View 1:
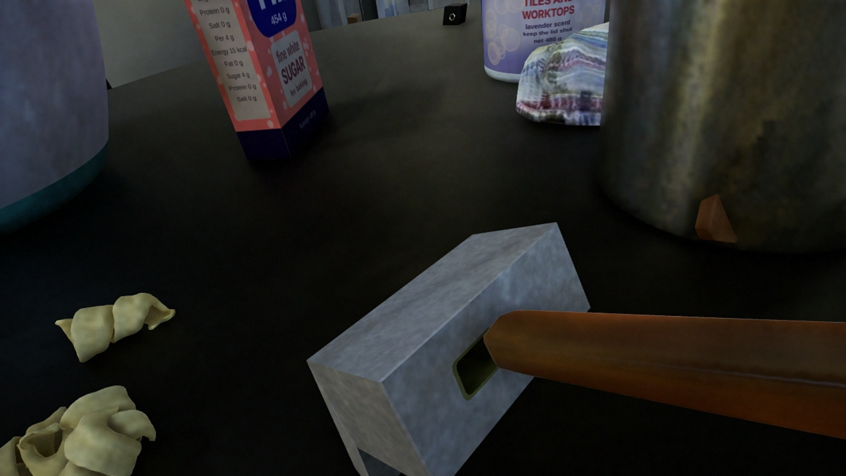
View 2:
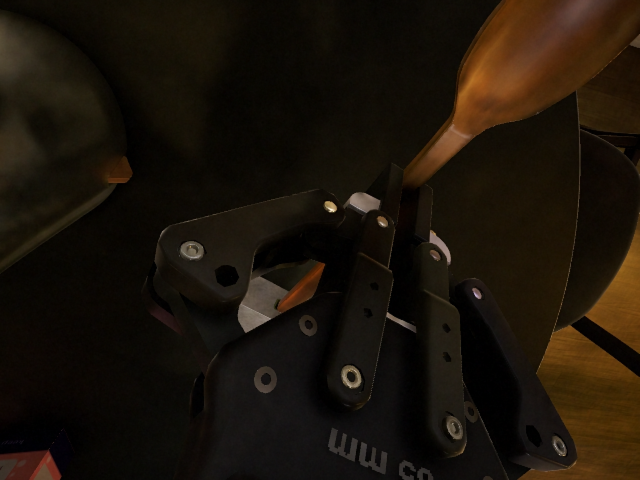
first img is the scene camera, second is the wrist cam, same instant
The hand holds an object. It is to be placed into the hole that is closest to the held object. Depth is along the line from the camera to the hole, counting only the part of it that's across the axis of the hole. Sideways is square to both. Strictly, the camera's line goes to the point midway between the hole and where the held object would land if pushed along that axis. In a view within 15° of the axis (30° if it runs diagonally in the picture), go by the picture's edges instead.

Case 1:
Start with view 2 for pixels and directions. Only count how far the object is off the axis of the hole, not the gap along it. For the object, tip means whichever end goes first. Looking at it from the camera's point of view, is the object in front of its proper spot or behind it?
front

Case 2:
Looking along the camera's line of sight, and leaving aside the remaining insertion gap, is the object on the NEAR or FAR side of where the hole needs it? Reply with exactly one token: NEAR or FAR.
NEAR

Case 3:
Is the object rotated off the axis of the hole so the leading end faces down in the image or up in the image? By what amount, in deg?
down, 1 degree

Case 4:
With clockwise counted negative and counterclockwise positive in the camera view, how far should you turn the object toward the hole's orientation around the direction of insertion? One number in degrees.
-6°

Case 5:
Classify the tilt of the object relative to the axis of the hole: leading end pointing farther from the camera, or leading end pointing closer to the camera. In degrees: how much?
closer, 1 degree
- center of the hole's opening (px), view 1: x=479, y=362
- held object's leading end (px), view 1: x=495, y=336
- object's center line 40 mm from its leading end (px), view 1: x=722, y=365
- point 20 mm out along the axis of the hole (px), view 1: x=559, y=376
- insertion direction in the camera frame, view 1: [-0.61, 0.10, 0.79]
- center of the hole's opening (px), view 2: x=284, y=307
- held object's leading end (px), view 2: x=283, y=310
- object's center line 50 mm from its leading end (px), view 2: x=318, y=273
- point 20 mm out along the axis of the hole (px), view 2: x=297, y=295
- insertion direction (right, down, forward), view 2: [-0.48, 0.54, 0.70]
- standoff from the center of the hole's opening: 6 mm
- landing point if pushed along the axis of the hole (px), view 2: x=279, y=313
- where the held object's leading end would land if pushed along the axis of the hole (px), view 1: x=474, y=334

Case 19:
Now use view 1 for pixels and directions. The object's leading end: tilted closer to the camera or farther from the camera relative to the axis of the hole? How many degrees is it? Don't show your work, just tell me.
closer, 1 degree

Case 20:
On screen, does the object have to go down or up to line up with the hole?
Down

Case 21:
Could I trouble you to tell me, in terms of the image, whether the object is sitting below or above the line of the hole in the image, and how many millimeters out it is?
Above, 6 mm

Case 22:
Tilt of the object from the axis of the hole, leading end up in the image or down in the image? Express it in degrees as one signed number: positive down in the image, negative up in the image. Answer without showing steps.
-1
